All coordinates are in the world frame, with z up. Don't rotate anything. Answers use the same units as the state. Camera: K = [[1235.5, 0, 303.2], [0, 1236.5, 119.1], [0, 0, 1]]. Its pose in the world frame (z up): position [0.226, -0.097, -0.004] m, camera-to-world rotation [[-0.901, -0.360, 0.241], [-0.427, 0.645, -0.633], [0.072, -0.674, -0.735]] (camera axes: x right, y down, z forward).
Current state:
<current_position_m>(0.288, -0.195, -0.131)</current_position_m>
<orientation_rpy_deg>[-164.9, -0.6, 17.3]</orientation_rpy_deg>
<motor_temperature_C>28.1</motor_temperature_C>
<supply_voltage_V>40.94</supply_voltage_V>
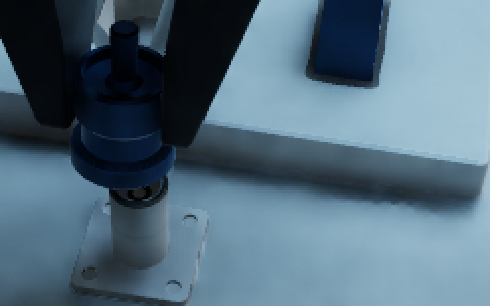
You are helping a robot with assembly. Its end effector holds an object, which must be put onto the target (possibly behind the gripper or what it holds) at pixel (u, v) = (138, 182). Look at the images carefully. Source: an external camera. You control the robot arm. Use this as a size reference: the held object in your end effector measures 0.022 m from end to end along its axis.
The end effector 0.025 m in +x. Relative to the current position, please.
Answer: (0.025, 0.000, 0.000)
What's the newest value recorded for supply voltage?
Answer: 40.94 V
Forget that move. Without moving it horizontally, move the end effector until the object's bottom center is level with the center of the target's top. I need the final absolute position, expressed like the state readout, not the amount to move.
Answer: (0.288, -0.195, -0.133)
